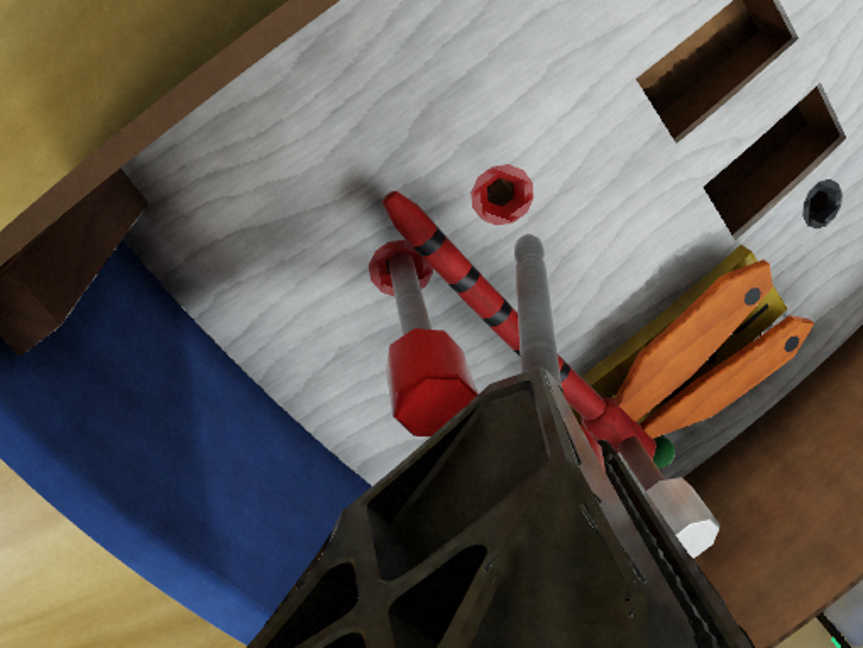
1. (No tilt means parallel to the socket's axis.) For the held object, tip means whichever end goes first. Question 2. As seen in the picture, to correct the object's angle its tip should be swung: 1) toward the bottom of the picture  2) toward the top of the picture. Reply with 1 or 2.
1
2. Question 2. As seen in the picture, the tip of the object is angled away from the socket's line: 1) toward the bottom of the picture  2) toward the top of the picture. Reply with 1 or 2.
2
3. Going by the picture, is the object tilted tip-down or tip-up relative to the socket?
tip-up
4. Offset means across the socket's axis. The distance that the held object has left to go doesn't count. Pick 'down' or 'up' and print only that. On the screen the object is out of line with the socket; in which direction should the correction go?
up
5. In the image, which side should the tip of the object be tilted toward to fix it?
Left
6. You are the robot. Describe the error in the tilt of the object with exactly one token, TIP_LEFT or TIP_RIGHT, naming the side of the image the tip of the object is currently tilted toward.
TIP_RIGHT
